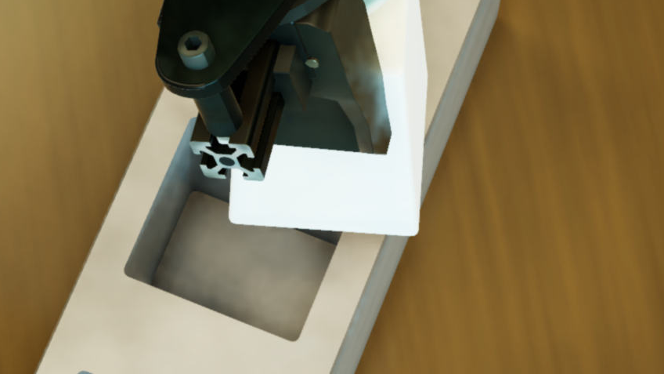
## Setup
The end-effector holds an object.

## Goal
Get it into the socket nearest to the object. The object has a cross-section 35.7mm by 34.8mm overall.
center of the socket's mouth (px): (243, 227)
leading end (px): (329, 148)
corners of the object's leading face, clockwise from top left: (243, 61), (428, 69), (418, 238), (228, 229)
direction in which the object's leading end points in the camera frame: [0.05, 0.47, 0.88]
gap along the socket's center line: 15.2 mm
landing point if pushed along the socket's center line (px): (326, 182)
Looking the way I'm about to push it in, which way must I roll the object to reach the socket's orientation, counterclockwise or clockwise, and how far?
Clockwise, 17°.
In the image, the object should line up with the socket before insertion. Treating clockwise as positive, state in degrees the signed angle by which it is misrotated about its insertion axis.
-17°
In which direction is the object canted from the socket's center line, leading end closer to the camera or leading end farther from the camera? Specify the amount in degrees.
closer, 3 degrees
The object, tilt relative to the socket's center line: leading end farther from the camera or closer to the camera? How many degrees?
closer, 3 degrees
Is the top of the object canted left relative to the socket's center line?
yes
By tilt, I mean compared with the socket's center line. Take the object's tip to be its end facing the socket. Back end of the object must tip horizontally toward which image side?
Right
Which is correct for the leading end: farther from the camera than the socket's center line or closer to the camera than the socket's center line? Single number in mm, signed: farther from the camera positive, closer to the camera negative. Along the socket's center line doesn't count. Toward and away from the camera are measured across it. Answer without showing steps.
10.4
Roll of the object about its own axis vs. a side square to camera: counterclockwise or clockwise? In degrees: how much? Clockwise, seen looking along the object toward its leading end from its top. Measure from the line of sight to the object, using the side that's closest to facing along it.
clockwise, 7 degrees
